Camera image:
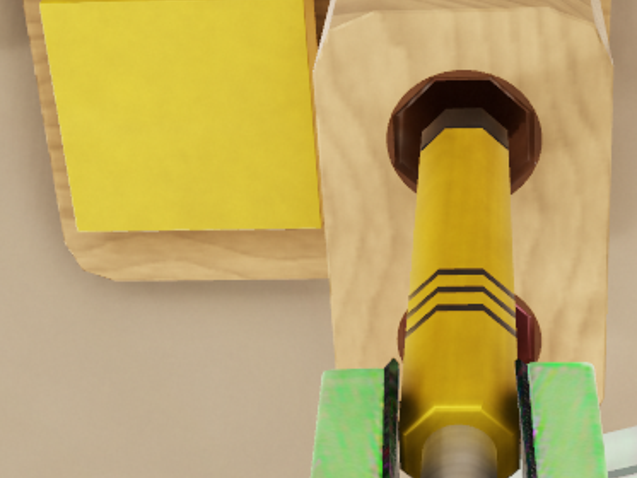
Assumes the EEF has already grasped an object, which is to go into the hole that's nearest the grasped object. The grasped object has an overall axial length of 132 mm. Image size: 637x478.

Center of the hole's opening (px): (464, 140)
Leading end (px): (465, 144)
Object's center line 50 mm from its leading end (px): (461, 324)
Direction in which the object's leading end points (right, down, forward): [0.04, -0.44, 0.90]
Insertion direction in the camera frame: [0.04, -0.45, 0.89]
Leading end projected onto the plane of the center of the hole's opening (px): (465, 132)

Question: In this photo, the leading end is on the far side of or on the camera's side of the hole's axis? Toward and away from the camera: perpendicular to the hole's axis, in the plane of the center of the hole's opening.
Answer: Camera's side

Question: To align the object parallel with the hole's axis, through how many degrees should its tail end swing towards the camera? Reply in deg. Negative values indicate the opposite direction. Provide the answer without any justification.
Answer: -1
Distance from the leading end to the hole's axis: 2 mm
